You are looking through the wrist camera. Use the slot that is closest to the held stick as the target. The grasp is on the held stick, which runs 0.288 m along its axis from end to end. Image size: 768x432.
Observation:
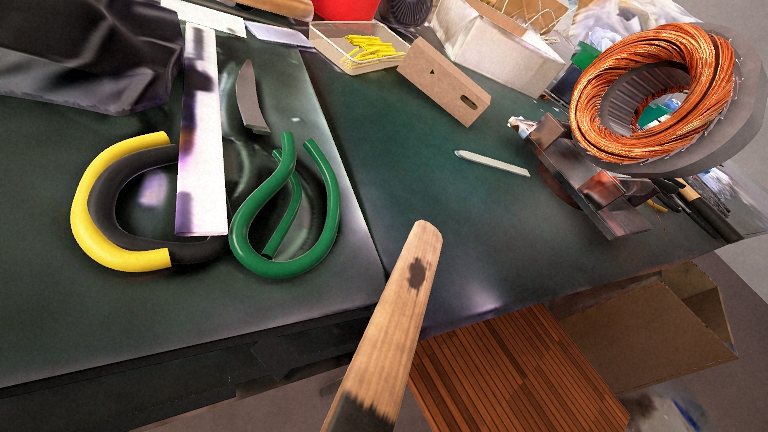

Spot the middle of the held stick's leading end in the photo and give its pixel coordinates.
(431, 225)
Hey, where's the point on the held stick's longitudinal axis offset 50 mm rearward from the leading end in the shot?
(408, 288)
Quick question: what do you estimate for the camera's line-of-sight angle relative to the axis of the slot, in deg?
19°
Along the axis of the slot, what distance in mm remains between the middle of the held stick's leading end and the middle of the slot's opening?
Can't tell exactly at this size: about 212 to 254 mm. A closer look would help.
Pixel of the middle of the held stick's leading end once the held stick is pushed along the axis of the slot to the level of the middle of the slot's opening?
(468, 101)
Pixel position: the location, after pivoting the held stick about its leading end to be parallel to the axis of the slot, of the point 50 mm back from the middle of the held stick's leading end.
(413, 286)
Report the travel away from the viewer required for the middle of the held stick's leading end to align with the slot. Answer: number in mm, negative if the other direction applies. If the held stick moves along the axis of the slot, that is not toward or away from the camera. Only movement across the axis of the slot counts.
1.7
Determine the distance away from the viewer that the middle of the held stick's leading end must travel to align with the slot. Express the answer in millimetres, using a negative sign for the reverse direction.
1.7
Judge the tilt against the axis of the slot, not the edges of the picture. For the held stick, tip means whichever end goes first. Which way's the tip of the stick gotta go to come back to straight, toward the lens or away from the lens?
Away
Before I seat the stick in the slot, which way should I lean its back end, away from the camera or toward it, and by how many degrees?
Toward the camera, by 4 degrees.
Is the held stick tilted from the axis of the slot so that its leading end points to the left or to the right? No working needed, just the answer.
right
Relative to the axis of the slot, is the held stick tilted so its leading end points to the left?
no
